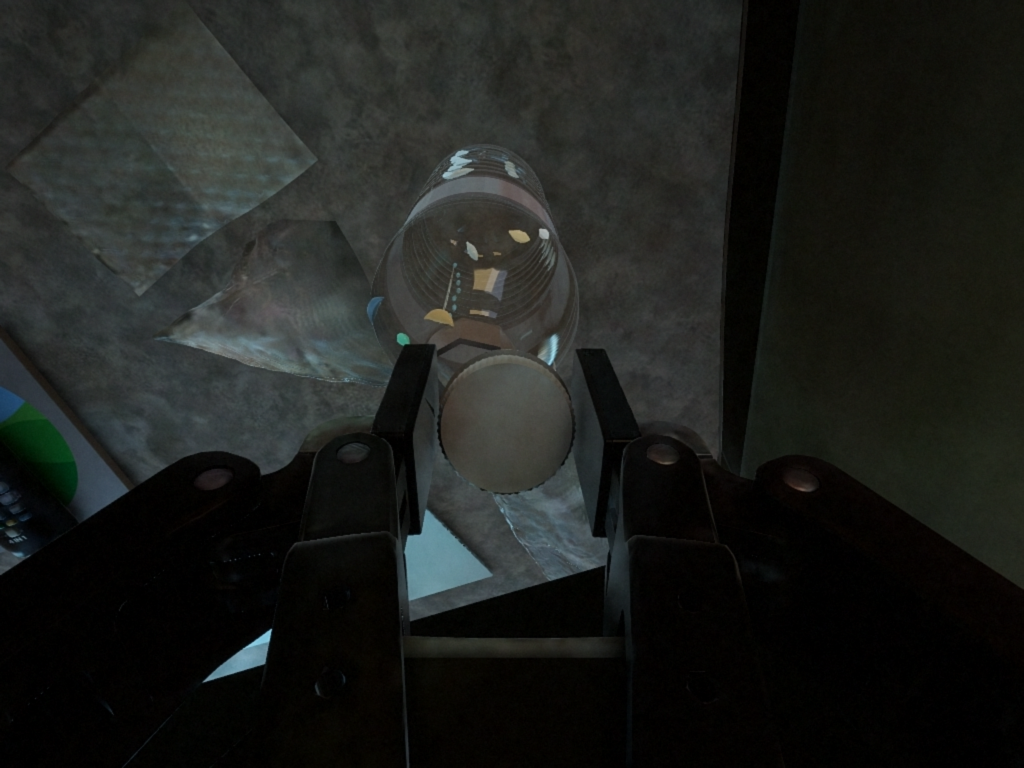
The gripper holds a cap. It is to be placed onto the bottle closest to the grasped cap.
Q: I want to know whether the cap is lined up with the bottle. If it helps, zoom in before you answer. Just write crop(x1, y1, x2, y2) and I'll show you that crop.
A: crop(390, 280, 650, 540)
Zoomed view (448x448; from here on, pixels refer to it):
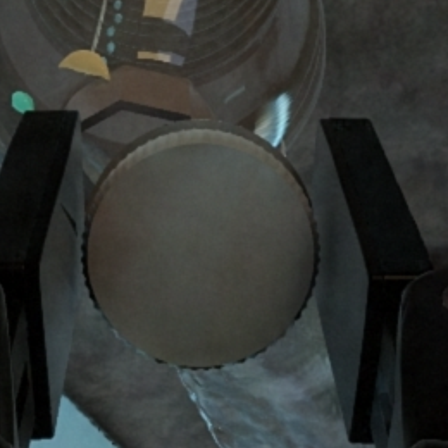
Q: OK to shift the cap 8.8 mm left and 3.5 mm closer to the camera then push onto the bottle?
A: Not yet. Swing the cap's back end 23 degrees farther from the camera, pivoting on its leading end. Then make that move, and guide it straight on.
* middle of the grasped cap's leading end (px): [199, 234]
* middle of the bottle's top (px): [136, 179]
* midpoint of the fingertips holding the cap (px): [199, 181]
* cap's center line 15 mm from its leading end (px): [200, 255]
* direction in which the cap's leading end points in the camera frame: [-0.02, -0.11, 0.99]
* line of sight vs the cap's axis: 10 degrees
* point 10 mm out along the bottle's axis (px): [132, 218]
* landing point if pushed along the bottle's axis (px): [199, 203]
